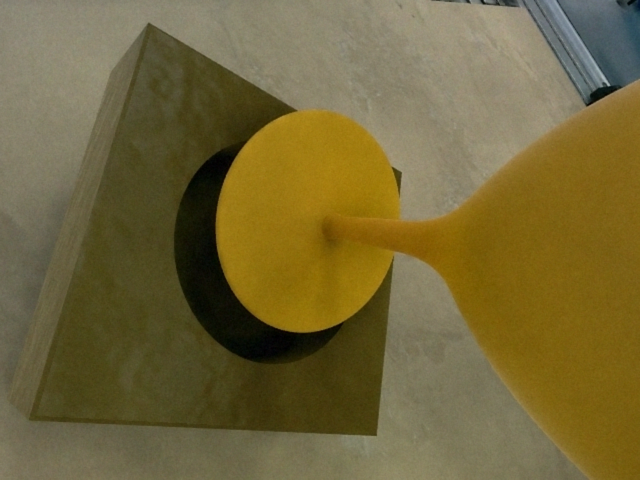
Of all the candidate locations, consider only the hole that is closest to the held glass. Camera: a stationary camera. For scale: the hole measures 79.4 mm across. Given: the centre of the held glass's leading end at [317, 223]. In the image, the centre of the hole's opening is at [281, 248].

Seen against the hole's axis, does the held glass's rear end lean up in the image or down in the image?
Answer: Down

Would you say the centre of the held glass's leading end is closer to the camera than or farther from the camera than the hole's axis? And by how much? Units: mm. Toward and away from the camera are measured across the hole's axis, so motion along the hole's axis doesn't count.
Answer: 8.1 mm farther

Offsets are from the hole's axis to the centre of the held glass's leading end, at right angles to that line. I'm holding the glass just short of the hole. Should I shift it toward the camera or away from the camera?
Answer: I should shift it toward the camera.

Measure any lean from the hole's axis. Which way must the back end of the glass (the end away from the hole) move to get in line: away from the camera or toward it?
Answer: Away from the camera

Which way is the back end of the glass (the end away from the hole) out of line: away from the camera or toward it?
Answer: Toward it

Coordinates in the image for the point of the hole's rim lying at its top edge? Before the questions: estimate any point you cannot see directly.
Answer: [257, 139]

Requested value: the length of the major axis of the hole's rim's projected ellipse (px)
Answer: 226

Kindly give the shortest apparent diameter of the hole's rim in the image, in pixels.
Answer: 184

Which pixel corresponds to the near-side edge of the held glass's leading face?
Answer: [214, 241]

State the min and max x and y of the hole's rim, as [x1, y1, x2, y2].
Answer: [173, 139, 360, 363]

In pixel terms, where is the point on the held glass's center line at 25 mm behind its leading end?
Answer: [366, 231]

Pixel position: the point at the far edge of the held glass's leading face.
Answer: [396, 210]

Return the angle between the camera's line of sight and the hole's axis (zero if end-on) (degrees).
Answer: 37

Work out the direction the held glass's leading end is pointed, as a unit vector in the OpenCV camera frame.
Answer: [-0.59, -0.12, 0.80]

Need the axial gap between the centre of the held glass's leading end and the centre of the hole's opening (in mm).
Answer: 12.6

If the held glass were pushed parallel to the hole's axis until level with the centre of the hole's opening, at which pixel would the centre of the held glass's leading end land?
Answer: [295, 229]

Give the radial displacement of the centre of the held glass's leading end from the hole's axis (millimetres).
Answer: 10.0
